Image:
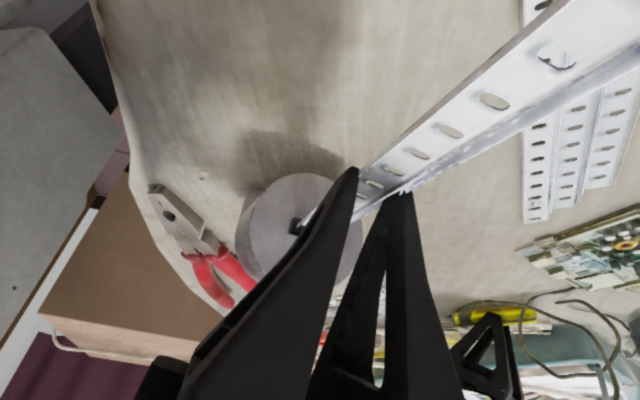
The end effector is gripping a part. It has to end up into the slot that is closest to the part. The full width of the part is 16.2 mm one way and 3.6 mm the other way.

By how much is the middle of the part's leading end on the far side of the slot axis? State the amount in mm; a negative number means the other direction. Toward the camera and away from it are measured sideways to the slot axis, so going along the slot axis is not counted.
0.1
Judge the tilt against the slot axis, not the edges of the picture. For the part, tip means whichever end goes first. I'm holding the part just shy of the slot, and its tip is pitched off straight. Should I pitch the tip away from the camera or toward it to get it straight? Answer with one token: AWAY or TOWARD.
TOWARD
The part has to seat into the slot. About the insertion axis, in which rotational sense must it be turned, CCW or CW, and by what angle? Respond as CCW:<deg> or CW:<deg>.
CCW:4.3
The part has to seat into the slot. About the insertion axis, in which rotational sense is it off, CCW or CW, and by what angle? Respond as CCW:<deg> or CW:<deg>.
CW:4.3
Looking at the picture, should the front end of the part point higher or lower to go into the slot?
higher
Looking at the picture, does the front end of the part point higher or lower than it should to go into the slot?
lower
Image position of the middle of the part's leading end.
[310, 230]
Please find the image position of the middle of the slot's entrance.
[309, 231]
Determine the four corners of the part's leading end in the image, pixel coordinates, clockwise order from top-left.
[298, 222], [324, 232], [322, 238], [296, 228]
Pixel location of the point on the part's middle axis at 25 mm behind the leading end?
[324, 220]
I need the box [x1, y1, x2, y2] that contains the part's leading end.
[296, 222, 324, 238]
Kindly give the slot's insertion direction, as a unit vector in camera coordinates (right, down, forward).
[-0.36, 0.19, 0.91]
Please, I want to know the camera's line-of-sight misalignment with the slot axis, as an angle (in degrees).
20.4
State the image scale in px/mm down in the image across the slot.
1.8
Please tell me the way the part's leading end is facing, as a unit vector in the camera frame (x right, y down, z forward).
[-0.30, 0.27, 0.91]
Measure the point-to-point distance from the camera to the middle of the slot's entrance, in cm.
18.5 cm
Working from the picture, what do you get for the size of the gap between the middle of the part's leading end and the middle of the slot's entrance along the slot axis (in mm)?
0.9
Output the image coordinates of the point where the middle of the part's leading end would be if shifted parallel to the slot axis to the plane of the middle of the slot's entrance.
[310, 230]
